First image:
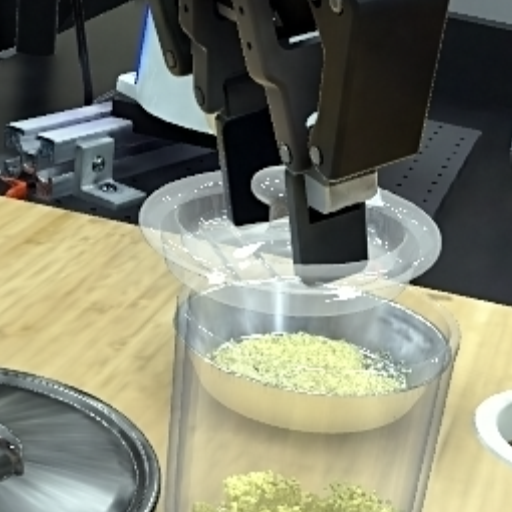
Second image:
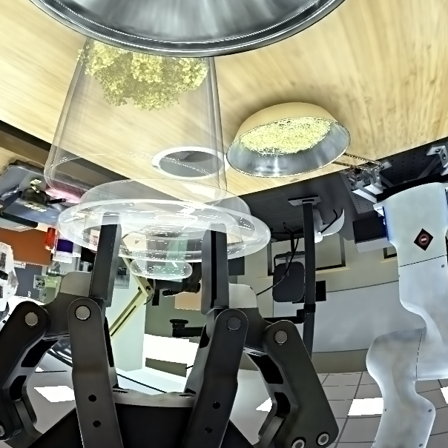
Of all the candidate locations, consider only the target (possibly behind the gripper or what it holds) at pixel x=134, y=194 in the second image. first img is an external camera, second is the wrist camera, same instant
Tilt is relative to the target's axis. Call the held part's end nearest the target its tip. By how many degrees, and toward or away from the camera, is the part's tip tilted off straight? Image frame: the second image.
3 degrees, away from the camera.
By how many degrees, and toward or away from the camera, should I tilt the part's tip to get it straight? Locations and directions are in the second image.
3 degrees, toward the camera.
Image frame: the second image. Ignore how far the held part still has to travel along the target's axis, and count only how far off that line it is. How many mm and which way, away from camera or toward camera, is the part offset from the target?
4.5 mm toward the camera.
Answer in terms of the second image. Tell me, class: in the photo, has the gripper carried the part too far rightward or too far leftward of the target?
It has carried it too far rightward.
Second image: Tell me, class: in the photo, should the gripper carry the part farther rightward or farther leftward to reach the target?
It should carry it farther leftward.
